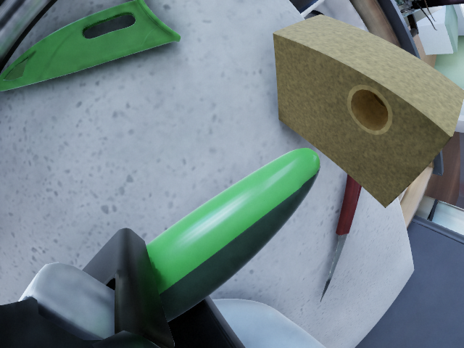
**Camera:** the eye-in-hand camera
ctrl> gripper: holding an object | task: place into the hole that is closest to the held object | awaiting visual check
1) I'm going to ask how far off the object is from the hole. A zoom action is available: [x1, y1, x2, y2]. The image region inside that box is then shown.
[130, 50, 400, 320]
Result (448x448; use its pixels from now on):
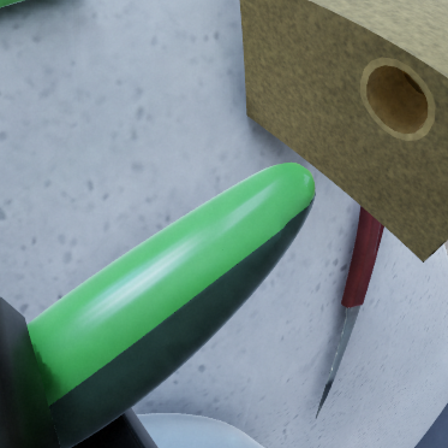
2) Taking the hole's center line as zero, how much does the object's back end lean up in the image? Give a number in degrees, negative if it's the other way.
-2
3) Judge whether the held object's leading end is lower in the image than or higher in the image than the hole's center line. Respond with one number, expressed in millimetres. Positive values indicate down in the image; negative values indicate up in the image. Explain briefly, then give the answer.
Leading end at [306, 172], hole at [396, 100]
Gap along the axis ≈ 29.5 mm
Pushed straight in, it lands at [390, 93]
Its miss has a component of 8.9 px up in the image
Scale that way ≈ 4.73 px/mm
Offset = 8.9 / 4.73 = 1.9 mm
=> -1.9
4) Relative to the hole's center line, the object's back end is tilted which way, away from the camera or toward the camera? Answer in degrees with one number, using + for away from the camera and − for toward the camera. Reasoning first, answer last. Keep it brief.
Leading end at [306, 172]
50 mm back along its center line: [75, 371]
If it were straight, that would be at [68, 365]
The difference has a component of 2.4 px away from the camera
At about 1.92 px/mm, that's 2.4 / 1.92 = 1.2 mm
Its back end leans asin(1.2 / 50) = 1° that way, so its leading end points toward the camera
=> 1
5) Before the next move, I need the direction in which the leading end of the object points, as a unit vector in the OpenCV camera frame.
[0.76, -0.63, 0.15]
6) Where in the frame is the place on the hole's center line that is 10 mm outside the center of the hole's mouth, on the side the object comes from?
[373, 123]
